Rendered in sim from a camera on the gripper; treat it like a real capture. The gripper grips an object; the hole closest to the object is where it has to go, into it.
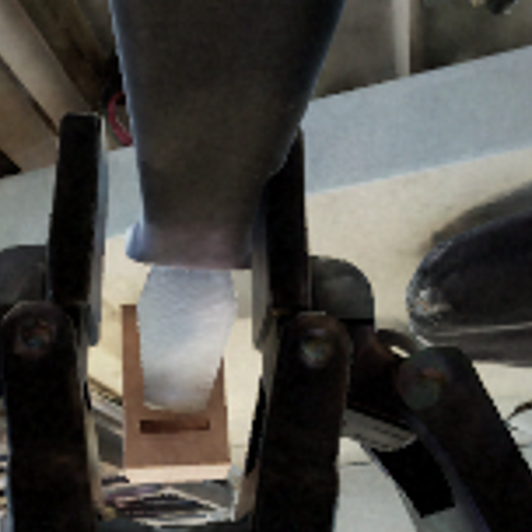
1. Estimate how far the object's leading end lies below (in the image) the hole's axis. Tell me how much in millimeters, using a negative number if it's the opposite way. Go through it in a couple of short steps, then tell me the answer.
Leading end at (175, 410), hole at (174, 425)
Gap along the axis ≈ 6.5 mm
Pushed straight in, it lands at (175, 413)
Its miss has a component of 11.6 px up in the image
Scale that way ≈ 2.13 px/mm
Offset = 11.6 / 2.13 = 5.4 mm
Final answer: -5.4
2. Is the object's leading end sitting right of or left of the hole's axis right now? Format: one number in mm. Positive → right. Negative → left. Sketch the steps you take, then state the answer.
Leading end at (175, 410), hole at (174, 425)
Gap along the axis ≈ 6.5 mm
Pushed straight in, it lands at (175, 413)
Its miss has a component of 1.0 px right
Scale that way ≈ 2.19 px/mm
Offset = 1.0 / 2.19 = 0.5 mm
Final answer: 0.5
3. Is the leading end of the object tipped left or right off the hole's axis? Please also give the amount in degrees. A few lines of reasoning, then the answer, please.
Leading end at (175, 410)
50 mm back along its center line: (177, 378)
If it were straight, that would be at (176, 376)
The difference has a component of 1.2 px right
At about 2.64 px/mm, that's 1.2 / 2.64 = 0.5 mm
Its tail end leans asin(0.5 / 50) = 1° that way, so its leading end points left
Final answer: Left, 1 deg
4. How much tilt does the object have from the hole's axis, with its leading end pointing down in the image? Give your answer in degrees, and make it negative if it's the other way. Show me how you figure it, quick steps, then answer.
Leading end at (175, 410)
50 mm back along its center line: (177, 378)
If it were straight, that would be at (176, 376)
The difference has a component of 1.9 px down in the image
At about 2.52 px/mm, that's 1.9 / 2.52 = 0.8 mm
Its tail end leans asin(0.8 / 50) = 1° that way, so its leading end points up in the image
Final answer: -1
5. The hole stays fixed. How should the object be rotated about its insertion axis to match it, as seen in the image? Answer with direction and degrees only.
counterclockwise 5 degrees
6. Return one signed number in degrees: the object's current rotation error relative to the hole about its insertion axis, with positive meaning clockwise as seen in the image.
5
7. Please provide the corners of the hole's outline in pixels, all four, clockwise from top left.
(139, 420), (209, 417), (209, 430), (139, 433)
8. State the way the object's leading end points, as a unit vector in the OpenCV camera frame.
[-0.05, 0.24, 0.97]
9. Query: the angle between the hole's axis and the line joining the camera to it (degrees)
14 deg
